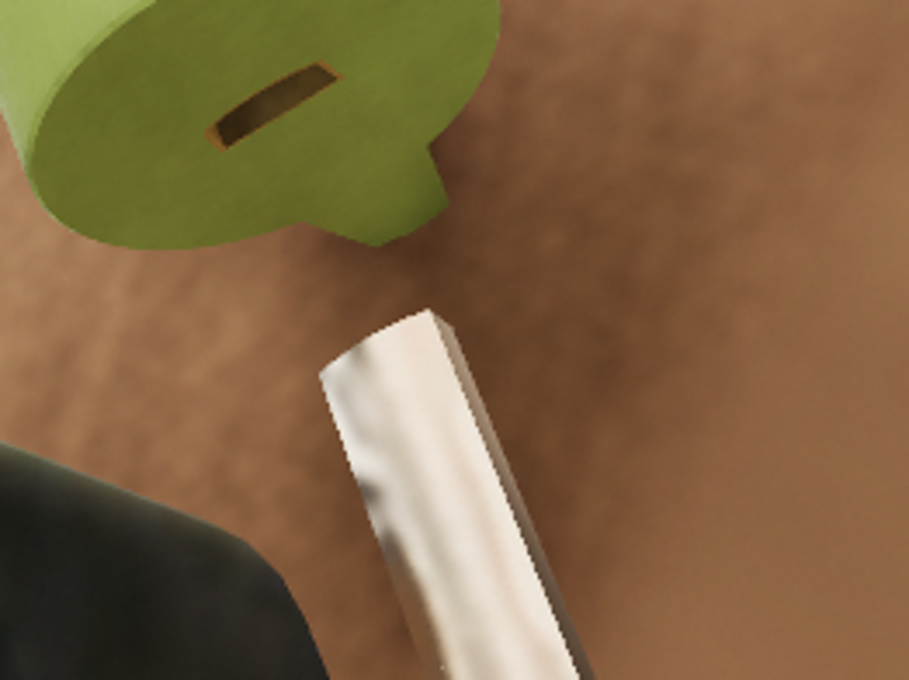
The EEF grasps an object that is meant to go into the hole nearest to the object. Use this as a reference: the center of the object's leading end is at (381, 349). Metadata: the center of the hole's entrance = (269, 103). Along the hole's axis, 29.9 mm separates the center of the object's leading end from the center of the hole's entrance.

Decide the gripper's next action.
Swing the object's tail end 3° right and 11° away from the camera, pivoting on its leading end. Then slide it straight in.
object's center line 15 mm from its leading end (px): (429, 475)
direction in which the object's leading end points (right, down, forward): [-0.25, -0.70, 0.67]
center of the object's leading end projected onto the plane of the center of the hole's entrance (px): (270, 102)
